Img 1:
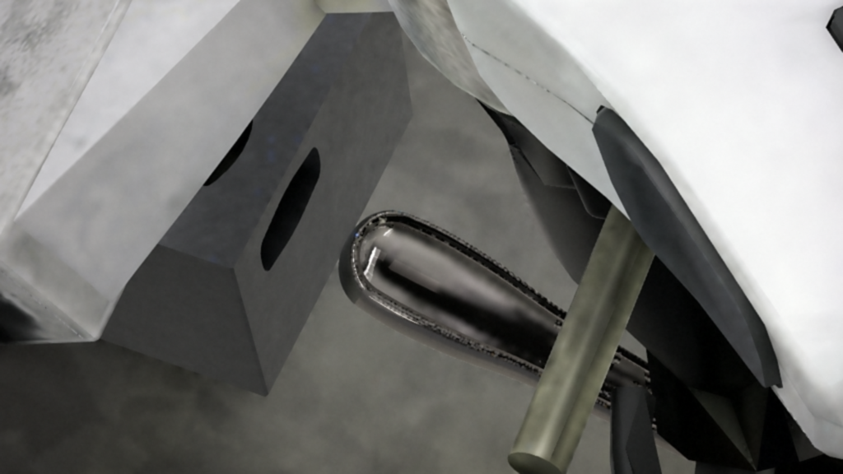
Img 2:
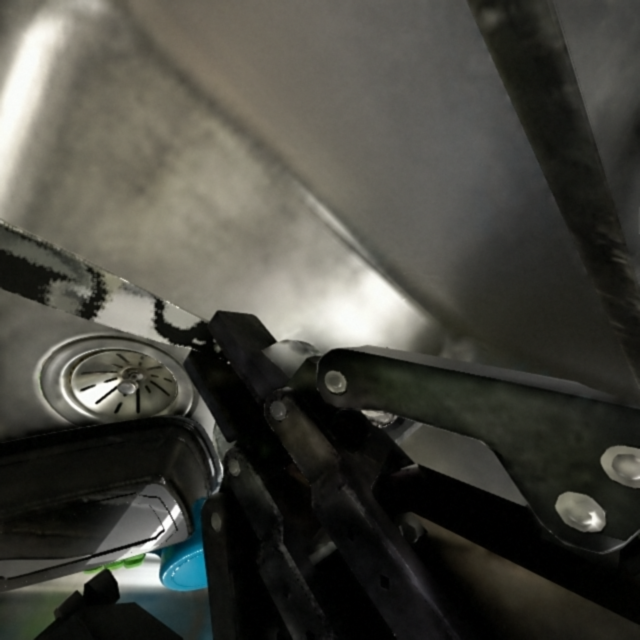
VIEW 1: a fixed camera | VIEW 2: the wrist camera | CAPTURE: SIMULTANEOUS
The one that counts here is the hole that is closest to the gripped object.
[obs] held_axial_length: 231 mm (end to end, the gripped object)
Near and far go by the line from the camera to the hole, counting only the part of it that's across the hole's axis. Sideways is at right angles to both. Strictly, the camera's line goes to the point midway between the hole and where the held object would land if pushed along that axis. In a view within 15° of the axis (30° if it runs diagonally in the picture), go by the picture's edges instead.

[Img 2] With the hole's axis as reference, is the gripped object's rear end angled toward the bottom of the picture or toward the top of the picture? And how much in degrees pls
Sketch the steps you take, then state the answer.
Leading end at [390, 417]
50 mm back along its center line: [335, 393]
If it were straight, that would be at [355, 426]
The difference has a component of 37.7 px toward the top of the picture
At about 2.15 px/mm, that's 37.7 / 2.15 = 17.5 mm
Its rear end leans asin(17.5 / 50) = 20° that way, so its leading end points toward the bottom of the picture
Answer: 20° up
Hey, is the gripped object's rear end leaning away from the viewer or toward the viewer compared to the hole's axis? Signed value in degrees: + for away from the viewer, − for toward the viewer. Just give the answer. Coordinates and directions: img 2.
10
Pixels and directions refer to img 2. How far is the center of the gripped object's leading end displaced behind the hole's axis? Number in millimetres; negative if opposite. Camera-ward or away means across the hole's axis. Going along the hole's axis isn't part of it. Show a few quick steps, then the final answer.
Img 2: leading end at [390, 417], hole at [393, 417]
Img 1: leading end at [346, 240], hole at [291, 209]
Let g be the gap along the axis, d the offset away from img 2's camera, and s the offset downward in img 2
s ≈ -0.5 mm
In img 2 it looks 1.3 mm out along the axis: 0.33 g + 0.94 d = 1.3
In img 1 it looks 10.9 mm out along the axis: 0.95 g + 0.26 d - 0.2 s = 10.9
Solving: g = 12.2 mm, d = -2.9 mm
Answer: -2.9
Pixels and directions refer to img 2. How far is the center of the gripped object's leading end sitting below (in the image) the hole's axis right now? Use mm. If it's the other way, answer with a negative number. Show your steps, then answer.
Leading end at [390, 417], hole at [393, 417]
Gap along the axis ≈ 12.2 mm
Pushed straight in, it lands at [396, 415]
Its miss has a component of 0.8 px toward the top of the picture
Scale that way ≈ 1.64 px/mm
Offset = 0.8 / 1.64 = 0.5 mm
Answer: -0.5
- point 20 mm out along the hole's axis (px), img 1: [393, 242]
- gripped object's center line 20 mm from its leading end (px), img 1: [445, 293]
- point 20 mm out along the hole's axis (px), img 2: [382, 420]
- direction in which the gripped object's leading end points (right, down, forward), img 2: [0.73, 0.46, 0.51]
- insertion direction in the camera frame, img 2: [0.56, 0.24, 0.79]
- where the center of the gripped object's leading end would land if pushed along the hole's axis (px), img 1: [283, 219]
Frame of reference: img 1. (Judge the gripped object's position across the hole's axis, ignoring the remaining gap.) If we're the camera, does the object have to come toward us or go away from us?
away from us
